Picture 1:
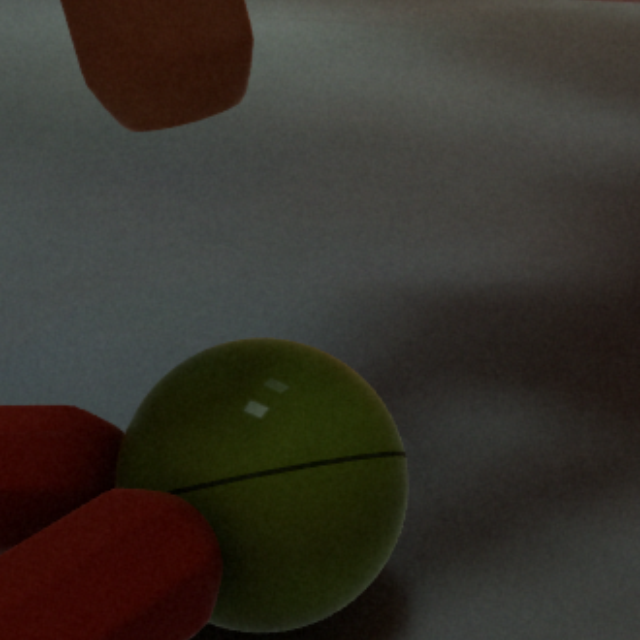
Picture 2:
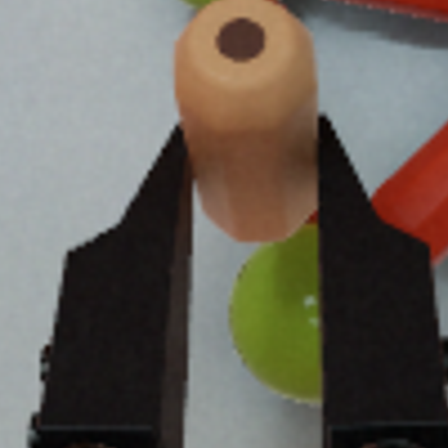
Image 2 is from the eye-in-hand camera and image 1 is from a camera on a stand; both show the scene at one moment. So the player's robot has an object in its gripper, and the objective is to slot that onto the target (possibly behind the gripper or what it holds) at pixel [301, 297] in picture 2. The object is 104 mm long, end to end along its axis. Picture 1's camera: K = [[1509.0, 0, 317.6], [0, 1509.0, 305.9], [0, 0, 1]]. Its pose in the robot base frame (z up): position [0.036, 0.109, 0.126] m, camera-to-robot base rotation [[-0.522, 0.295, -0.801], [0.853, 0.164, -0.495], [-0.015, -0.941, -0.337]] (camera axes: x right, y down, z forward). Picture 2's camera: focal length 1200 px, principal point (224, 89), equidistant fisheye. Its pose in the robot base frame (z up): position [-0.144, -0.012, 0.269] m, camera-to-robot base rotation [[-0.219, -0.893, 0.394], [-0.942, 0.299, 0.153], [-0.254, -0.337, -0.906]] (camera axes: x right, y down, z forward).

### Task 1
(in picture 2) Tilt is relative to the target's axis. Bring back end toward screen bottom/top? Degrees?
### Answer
Toward screen bottom, 7.6°
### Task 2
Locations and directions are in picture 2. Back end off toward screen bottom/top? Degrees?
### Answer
Toward screen top, 7.6°
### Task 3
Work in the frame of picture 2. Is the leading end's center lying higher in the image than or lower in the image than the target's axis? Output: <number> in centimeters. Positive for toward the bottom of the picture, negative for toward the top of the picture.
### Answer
-0.62
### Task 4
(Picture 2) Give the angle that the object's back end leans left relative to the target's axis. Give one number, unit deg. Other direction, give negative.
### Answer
-10.3
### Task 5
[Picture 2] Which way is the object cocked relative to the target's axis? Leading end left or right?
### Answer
left
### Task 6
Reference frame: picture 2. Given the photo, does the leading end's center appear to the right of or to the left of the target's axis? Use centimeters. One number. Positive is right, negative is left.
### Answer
-0.54
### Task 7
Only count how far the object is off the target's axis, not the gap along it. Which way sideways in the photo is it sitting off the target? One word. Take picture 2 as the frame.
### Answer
left
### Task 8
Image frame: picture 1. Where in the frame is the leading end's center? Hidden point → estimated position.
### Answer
(249, 349)
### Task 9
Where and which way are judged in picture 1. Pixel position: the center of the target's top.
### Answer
(258, 348)
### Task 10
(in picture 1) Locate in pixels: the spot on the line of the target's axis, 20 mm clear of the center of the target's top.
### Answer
(253, 179)
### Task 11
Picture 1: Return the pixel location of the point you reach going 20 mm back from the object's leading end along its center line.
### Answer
(202, 174)
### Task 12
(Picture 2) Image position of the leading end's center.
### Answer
(267, 261)
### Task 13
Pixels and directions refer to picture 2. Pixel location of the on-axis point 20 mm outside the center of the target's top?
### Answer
(277, 276)
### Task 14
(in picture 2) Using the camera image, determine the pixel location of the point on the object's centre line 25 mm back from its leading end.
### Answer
(261, 207)
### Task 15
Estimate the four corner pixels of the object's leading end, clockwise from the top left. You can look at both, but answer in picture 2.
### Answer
(263, 185), (350, 255), (272, 340), (185, 266)
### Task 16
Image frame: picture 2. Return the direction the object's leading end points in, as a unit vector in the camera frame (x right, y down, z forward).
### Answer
[0.08, 0.47, 0.88]
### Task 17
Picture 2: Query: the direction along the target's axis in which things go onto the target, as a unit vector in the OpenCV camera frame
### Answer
[0.25, 0.34, 0.91]
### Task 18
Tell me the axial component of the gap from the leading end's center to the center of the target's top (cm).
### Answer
0.31
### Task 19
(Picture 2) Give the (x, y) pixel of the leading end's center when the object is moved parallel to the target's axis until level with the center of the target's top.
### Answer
(271, 265)
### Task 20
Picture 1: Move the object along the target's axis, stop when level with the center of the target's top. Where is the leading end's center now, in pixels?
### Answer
(250, 375)
